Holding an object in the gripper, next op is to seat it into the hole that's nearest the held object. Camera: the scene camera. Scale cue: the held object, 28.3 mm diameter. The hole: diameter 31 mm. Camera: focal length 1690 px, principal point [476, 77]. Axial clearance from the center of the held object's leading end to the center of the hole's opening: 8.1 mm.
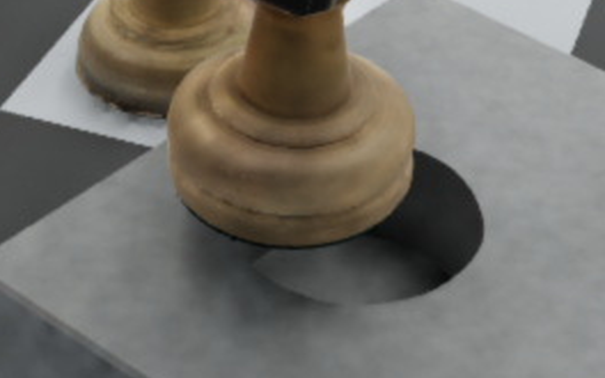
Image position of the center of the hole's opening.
[354, 214]
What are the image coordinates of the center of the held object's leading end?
[289, 172]
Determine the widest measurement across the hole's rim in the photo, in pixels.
258 px
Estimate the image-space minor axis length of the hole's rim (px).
168 px
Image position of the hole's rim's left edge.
[223, 207]
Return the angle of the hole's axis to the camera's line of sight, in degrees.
50°
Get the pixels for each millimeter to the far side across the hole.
5.4
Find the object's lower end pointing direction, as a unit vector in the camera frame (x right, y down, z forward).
[-0.11, 0.82, 0.56]
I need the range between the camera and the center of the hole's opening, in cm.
20.4 cm
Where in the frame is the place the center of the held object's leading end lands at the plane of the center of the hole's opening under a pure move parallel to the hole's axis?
[286, 225]
